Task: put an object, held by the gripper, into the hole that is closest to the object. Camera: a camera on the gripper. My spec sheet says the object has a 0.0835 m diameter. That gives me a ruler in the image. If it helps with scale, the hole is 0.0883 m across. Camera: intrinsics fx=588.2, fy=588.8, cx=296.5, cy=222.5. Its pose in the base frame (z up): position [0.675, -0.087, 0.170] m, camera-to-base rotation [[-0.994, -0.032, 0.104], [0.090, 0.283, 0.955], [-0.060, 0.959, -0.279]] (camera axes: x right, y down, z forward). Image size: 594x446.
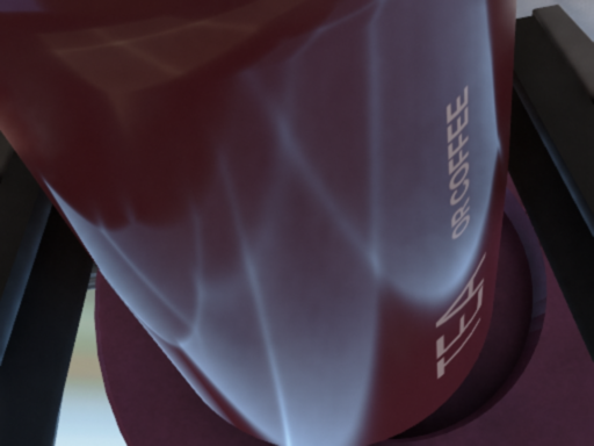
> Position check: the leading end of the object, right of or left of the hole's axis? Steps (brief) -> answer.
Leading end at (322, 277), hole at (383, 275)
Gap along the axis ≈ 16.5 mm
Pushed straight in, it lands at (325, 288)
Its miss has a component of 58.7 px left
Scale that way ≈ 3.56 px/mm
Offset = 58.7 / 3.56 = 16.5 mm
=> Left
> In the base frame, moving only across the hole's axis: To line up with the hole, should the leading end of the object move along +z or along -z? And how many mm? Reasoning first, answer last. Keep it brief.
Move right ≈ 16.5 mm, along [-1.00, 0.00, -0.06]
Move down in the image ≈ -3.5 mm, along [-0.06, 0.00, 1.00]
z: 16.5 × -0.06 + -3.5 × 1.0 = -4.5 mm
=> -z, 4.5 mm
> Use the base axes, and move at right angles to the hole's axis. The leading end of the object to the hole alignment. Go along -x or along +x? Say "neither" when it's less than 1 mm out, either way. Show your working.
Move right ≈ 16.5 mm, along [-1.00, 0.00, -0.06]
Move down in the image ≈ -3.5 mm, along [-0.06, 0.00, 1.00]
x: 16.5 × -1.0 + -3.5 × -0.06 = -16.3 mm
=> -x
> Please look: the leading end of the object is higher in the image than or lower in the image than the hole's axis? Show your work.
Leading end at (322, 277), hole at (383, 275)
Gap along the axis ≈ 16.5 mm
Pushed straight in, it lands at (325, 288)
Its miss has a component of 12.2 px down in the image
Scale that way ≈ 3.5 px/mm
Offset = 12.2 / 3.5 = 3.5 mm
=> Lower
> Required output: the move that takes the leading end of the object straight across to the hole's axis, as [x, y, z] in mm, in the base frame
[-16.2, 0.0, -4.5]
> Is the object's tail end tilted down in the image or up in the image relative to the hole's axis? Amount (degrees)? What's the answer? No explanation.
Up, 12°
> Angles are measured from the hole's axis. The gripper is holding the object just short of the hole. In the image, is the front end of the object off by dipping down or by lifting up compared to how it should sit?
down
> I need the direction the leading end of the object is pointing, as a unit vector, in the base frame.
[-0.08, 0.98, 0.20]
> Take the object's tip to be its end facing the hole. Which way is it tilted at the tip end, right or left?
right
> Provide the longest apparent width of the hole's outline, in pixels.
319 px
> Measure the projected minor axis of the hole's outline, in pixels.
308 px
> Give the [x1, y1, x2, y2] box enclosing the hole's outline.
[229, 132, 546, 441]
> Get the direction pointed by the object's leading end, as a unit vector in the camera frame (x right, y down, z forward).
[0.15, 0.47, 0.87]
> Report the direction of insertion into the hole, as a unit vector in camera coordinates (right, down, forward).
[0.09, 0.28, 0.95]
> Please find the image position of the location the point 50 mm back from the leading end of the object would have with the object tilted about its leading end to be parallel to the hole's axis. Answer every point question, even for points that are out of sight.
(308, 221)
